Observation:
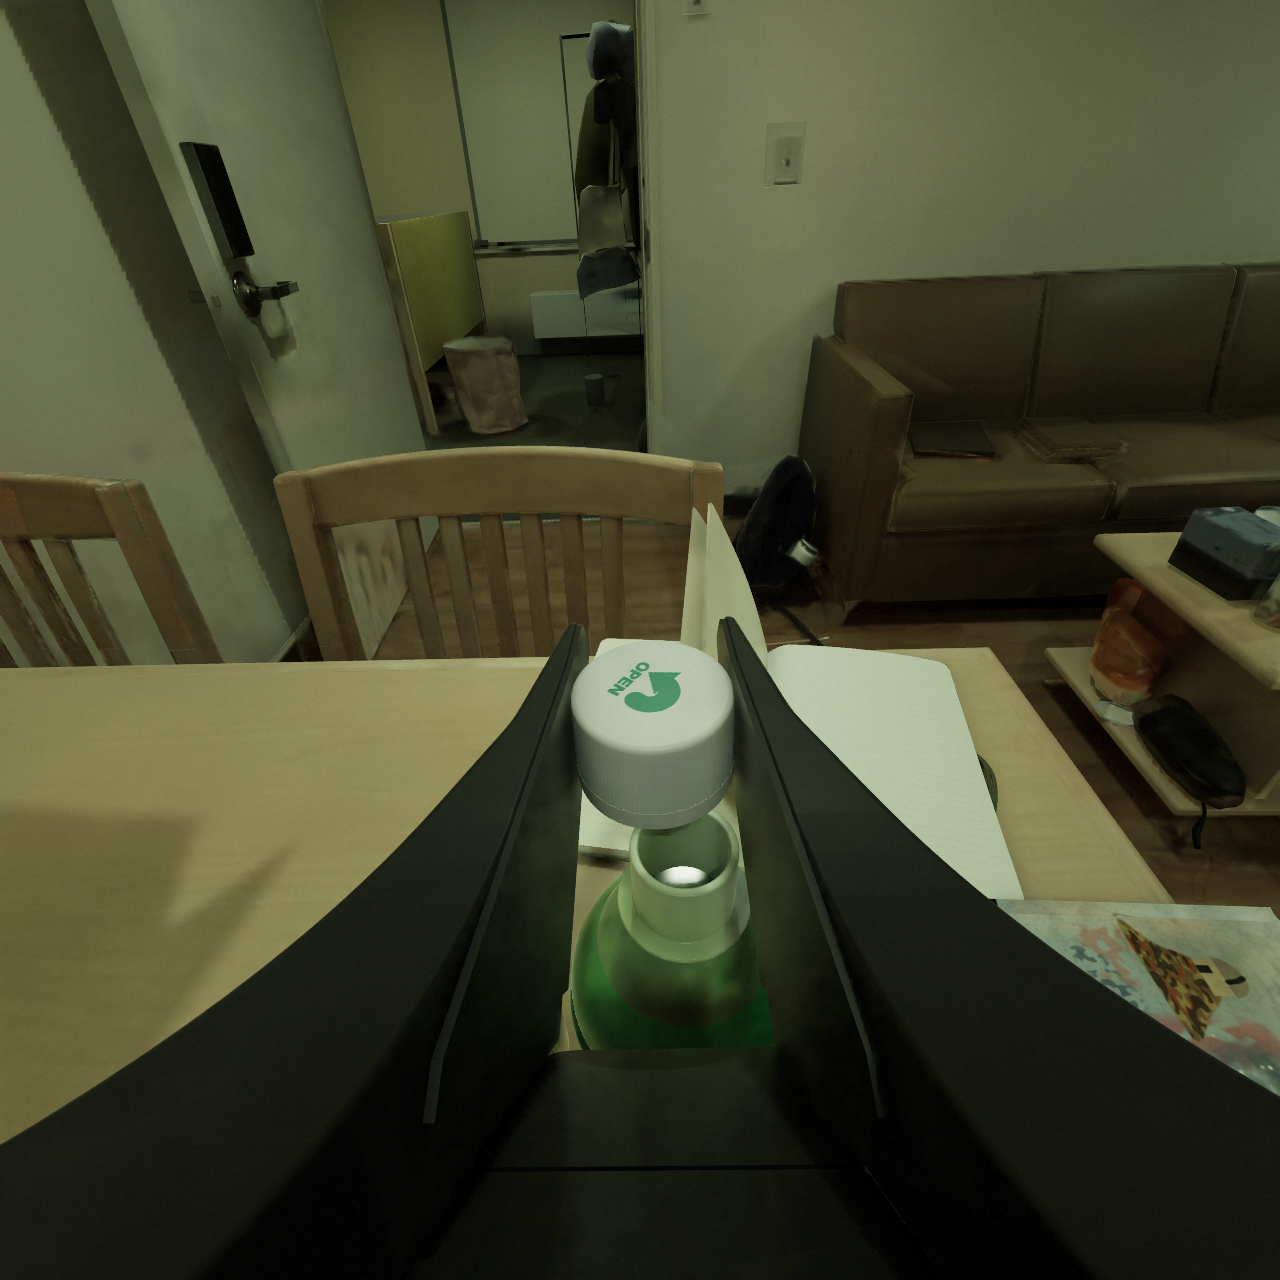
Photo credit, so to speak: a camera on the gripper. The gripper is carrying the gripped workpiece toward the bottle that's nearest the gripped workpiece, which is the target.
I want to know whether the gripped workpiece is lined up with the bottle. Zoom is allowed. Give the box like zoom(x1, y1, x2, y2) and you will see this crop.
zoom(430, 630, 790, 990)
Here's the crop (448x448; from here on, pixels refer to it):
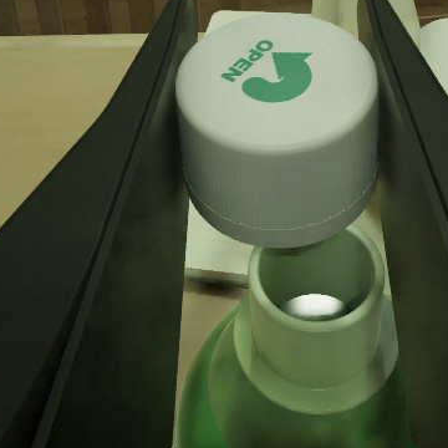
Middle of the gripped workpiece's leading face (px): (280, 166)
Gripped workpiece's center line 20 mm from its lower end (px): (276, 75)
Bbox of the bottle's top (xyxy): [246, 212, 385, 332]
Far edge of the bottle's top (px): (313, 212)
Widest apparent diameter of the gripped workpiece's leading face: 193 px
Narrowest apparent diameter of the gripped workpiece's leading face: 150 px
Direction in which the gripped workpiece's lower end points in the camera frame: [0.05, 0.78, 0.62]
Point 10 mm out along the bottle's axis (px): (316, 233)
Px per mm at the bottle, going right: 5.5
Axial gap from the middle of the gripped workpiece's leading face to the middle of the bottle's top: 28.3 mm
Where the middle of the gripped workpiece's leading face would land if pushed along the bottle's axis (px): (284, 272)
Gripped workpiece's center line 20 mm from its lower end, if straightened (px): (277, 72)
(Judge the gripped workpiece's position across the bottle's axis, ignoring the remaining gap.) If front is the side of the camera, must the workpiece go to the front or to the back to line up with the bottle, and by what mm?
To the back, 1.0 mm.
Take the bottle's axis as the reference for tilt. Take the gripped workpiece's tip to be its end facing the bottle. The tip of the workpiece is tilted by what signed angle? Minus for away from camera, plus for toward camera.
-2°
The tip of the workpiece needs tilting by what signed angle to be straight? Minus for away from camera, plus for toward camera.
+2°
